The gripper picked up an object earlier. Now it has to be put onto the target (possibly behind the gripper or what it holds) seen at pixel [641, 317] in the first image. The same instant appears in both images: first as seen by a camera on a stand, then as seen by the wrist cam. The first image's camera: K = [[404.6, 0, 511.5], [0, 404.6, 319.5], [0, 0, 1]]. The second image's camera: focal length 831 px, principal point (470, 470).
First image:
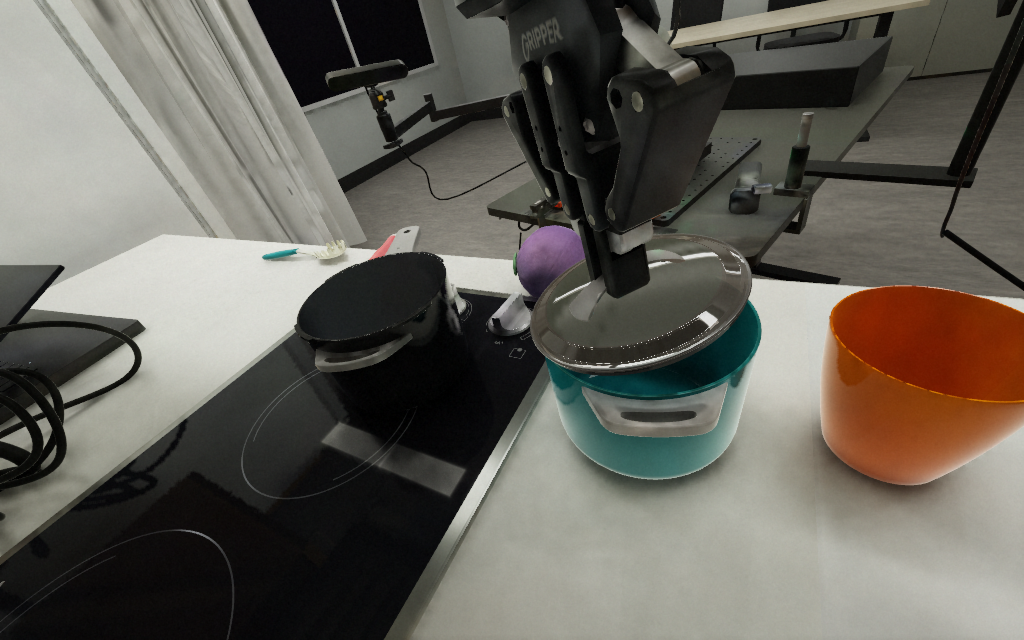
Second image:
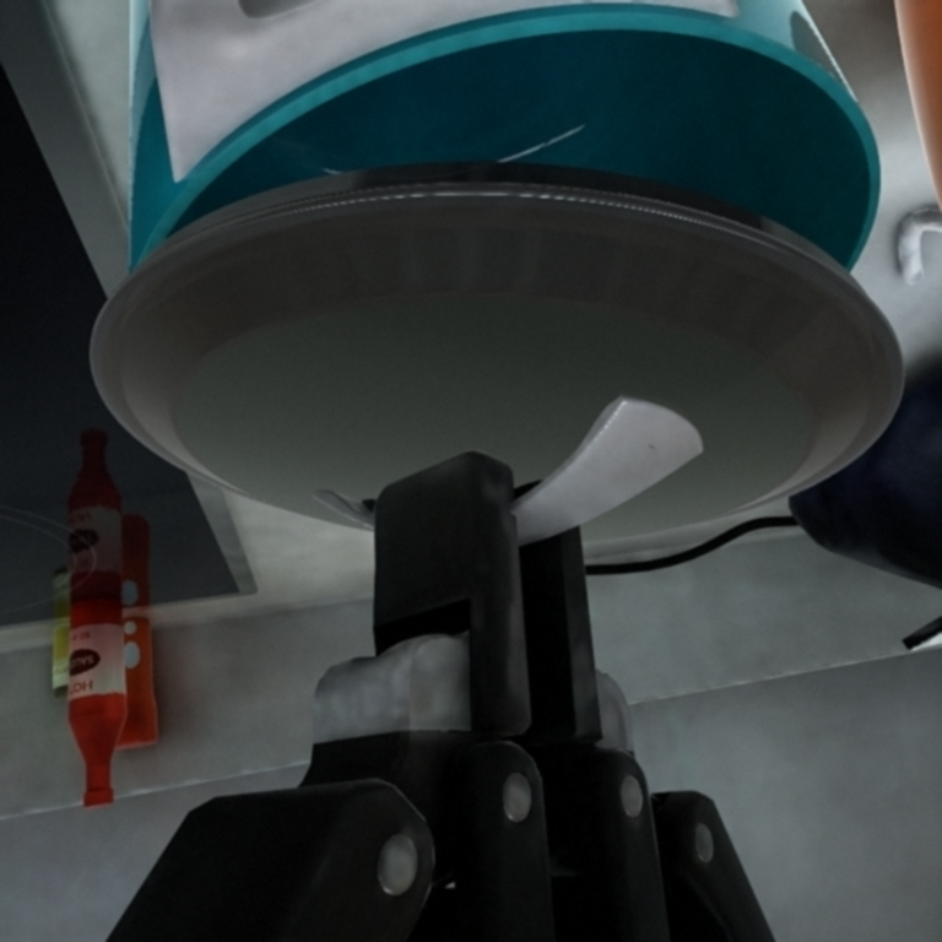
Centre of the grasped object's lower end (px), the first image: (630, 299)
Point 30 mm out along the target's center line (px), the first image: (641, 270)
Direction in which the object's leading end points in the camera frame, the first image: [0.41, 0.75, 0.52]
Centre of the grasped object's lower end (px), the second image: (491, 411)
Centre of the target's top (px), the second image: (510, 335)
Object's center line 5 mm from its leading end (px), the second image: (490, 440)
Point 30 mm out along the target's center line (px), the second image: (552, 509)
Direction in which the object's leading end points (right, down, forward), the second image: [0.04, -0.93, 0.35]
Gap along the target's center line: 12.5 mm
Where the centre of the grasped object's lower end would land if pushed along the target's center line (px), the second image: (476, 342)
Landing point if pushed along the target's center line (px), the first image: (631, 317)
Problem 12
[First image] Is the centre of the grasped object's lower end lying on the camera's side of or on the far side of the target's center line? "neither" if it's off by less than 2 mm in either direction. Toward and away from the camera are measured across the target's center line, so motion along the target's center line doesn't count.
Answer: neither
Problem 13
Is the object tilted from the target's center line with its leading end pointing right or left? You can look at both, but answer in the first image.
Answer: Right
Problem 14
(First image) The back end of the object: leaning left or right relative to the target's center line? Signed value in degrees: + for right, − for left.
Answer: -13
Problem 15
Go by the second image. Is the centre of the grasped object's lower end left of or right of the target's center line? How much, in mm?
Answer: 5.6 mm left
